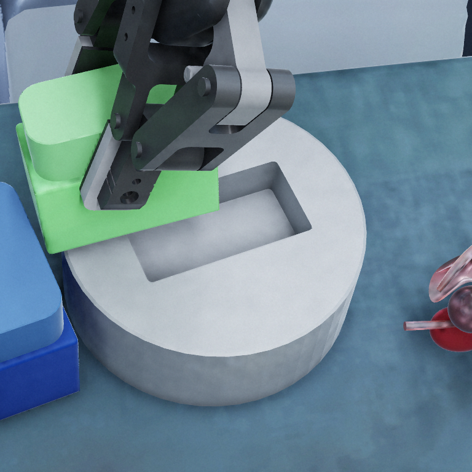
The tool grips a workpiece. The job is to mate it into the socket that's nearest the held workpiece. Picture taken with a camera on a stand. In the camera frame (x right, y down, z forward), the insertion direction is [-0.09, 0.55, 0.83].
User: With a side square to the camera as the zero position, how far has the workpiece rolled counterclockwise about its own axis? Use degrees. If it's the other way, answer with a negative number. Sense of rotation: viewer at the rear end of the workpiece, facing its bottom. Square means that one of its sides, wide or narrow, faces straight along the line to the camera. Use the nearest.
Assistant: 8
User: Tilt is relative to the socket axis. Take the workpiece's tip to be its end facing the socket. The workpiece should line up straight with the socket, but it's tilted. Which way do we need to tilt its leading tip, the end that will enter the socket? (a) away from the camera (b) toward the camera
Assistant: a
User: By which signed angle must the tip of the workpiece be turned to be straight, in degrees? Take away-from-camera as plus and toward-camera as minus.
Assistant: +2°
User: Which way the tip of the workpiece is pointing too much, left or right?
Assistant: It points too much to the right.
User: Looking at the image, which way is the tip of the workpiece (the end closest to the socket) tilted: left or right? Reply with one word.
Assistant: right
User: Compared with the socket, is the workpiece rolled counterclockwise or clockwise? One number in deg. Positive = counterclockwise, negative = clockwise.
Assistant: -6
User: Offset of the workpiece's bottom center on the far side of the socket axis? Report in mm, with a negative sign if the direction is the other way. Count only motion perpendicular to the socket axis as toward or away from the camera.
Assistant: 2.1
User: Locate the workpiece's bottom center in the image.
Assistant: (124, 199)
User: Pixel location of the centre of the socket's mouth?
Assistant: (214, 219)
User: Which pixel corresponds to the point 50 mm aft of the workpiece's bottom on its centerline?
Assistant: (111, 110)
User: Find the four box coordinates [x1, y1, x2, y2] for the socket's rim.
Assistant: [114, 159, 314, 283]
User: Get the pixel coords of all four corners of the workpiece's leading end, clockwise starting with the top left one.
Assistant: (29, 187), (195, 145), (220, 211), (48, 256)
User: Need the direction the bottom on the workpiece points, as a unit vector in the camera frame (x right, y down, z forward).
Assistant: [0.01, 0.57, 0.82]
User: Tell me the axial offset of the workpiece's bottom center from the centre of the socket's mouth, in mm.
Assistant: 5.5 mm
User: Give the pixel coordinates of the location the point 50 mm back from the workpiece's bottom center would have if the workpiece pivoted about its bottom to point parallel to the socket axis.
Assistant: (125, 114)
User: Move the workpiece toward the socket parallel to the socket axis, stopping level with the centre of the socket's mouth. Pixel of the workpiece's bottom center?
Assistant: (124, 207)
